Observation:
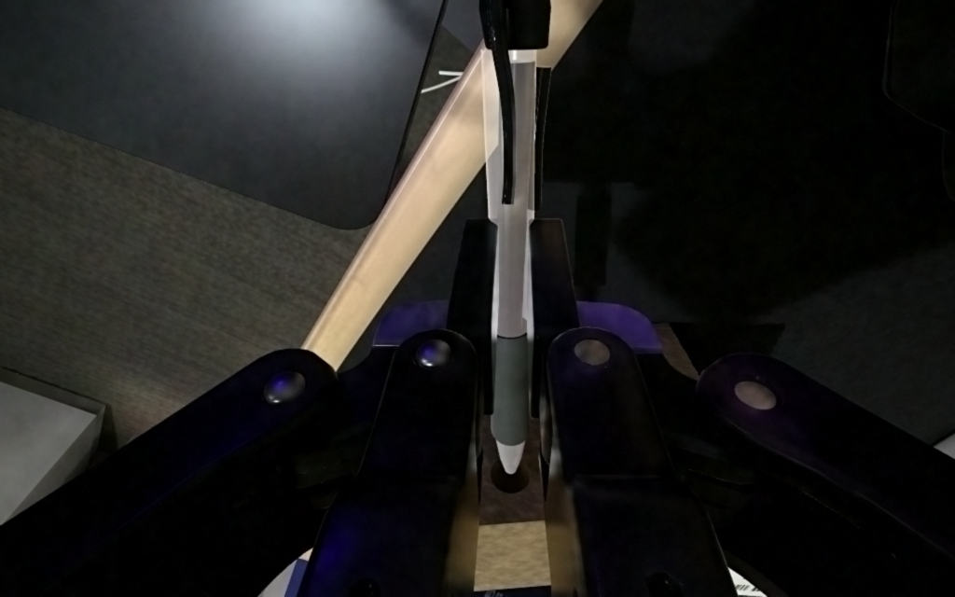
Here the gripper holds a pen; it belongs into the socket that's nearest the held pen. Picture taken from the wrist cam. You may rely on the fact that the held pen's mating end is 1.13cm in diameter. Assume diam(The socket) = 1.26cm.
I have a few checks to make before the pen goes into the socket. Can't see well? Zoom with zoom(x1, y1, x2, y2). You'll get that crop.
zoom(440, 370, 600, 530)
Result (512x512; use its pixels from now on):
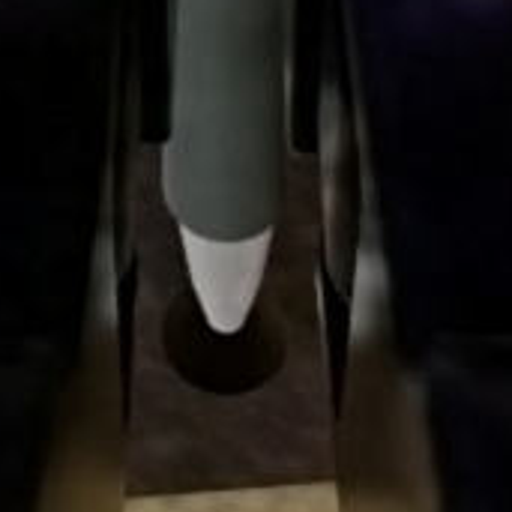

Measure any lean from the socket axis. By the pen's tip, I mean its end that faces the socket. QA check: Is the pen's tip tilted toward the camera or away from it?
The tip is tilted 7° toward the camera.
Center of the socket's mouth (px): [225, 332]
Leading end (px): [226, 317]
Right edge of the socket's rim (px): [290, 335]
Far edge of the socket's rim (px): [226, 274]
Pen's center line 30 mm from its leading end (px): [227, 94]
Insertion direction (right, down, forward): [0.04, 0.78, 0.63]
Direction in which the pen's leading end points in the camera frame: [0.04, 0.84, 0.54]
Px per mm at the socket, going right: 10.2
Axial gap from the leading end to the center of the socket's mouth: 2.4 mm
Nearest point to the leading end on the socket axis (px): [225, 319]
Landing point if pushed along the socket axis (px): [225, 330]
